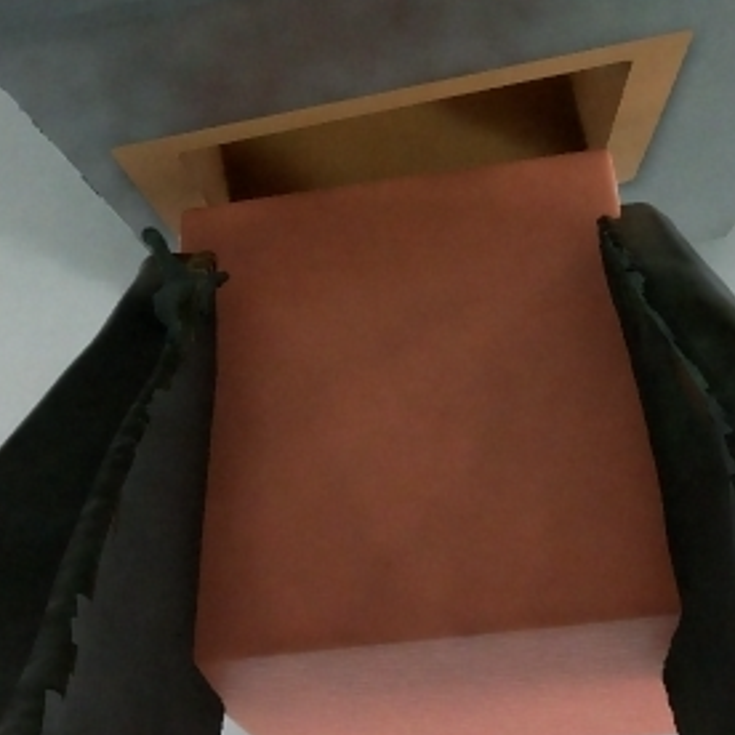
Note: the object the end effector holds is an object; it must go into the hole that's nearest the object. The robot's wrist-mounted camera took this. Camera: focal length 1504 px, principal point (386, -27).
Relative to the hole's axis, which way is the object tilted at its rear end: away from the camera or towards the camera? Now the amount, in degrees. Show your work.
If it were straight, the object would be seen about 79° from end-on
It's seen about 62° from end-on
Its rear end leans 79 - 62 = 17° towards the camera, so its leading end points away from the camera
Answer: Towards, 17 degrees
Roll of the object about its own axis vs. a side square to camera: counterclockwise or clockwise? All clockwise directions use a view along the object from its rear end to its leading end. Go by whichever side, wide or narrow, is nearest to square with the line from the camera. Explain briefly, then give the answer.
Across its leading end, its midline runs from (239, 302) to (628, 249)
Square to the camera, that would run from (233, 288) to (628, 263)
So it's rolled about 9° counterclockwise
Answer: Counterclockwise
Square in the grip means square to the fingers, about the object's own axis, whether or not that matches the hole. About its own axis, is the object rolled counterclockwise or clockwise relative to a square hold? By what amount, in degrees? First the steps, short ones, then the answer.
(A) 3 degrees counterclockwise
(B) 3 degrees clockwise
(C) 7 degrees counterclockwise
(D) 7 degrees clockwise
Across its leading end, its midline runs from (239, 302) to (628, 249)
Square in the fingers, that would run from (234, 291) to (629, 261)
So it's rolled about 7° counterclockwise
Answer: C
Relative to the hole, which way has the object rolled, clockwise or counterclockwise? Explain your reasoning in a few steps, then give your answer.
Across its leading end, its midline runs from (239, 302) to (628, 249)
Matched to the hole, that would run from (233, 291) to (629, 261)
So it's rolled about 7° counterclockwise
Answer: Counterclockwise
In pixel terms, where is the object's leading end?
(430, 276)
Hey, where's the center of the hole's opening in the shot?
(412, 167)
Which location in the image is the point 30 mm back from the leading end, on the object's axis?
(454, 637)
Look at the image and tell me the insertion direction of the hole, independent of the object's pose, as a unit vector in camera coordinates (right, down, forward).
[-0.20, -0.90, 0.38]
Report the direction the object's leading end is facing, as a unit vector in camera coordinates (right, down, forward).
[-0.04, -0.77, 0.63]
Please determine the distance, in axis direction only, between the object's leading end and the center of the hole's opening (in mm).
9.2 mm
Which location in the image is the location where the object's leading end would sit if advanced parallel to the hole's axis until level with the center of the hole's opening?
(409, 176)
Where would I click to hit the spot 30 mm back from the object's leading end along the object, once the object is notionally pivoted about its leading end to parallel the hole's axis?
(508, 643)
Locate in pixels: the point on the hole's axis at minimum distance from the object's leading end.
(434, 269)
